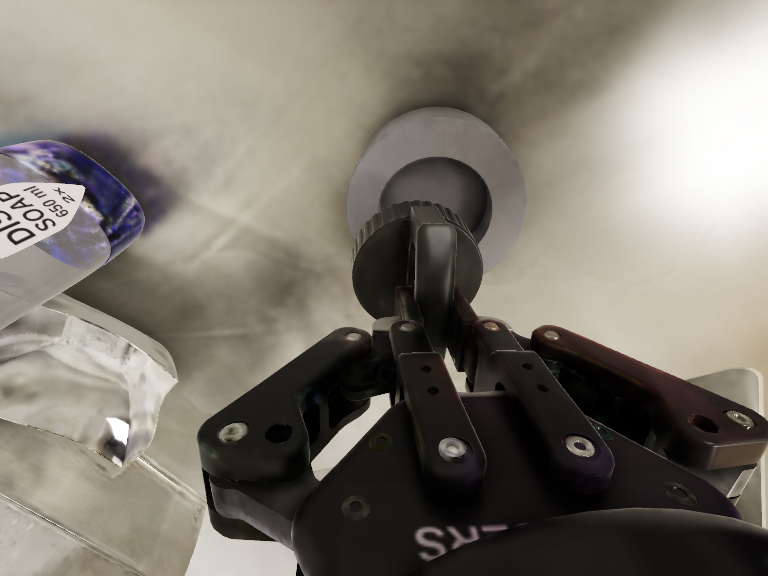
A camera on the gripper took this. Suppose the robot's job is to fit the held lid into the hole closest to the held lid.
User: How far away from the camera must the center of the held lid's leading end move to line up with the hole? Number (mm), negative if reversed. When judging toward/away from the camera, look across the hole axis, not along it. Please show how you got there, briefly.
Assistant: Leading end at [412, 259], hole at [434, 214]
Gap along the axis ≈ 35.3 mm
Pushed straight in, it lands at [413, 233]
Its miss has a component of 17.2 px farther from the camera
Scale that way ≈ 1.47 px/mm
Offset = 17.2 / 1.47 = 11.7 mm
Answer: -11.7
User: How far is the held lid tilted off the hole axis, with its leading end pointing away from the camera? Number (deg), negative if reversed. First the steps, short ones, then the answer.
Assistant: Leading end at [412, 259]
50 mm back along its center line: [426, 309]
If it were straight, that would be at [411, 313]
The difference has a component of 2.5 px closer to the camera
At about 1.79 px/mm, that's 2.5 / 1.79 = 1.4 mm
Its tail end leans asin(1.4 / 50) = 2° that way, so its leading end points farther from the camera
Answer: 2
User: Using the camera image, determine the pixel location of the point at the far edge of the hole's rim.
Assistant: [434, 264]
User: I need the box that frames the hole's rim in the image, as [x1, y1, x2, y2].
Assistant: [377, 157, 492, 263]
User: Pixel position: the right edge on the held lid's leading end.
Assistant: [474, 253]
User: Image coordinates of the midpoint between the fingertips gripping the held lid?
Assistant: [425, 305]
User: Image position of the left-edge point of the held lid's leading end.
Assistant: [351, 266]
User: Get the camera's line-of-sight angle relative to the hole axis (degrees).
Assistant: 22°
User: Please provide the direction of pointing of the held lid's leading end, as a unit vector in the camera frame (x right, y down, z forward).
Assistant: [-0.06, -0.51, 0.86]
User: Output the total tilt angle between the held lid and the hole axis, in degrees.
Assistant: 8°
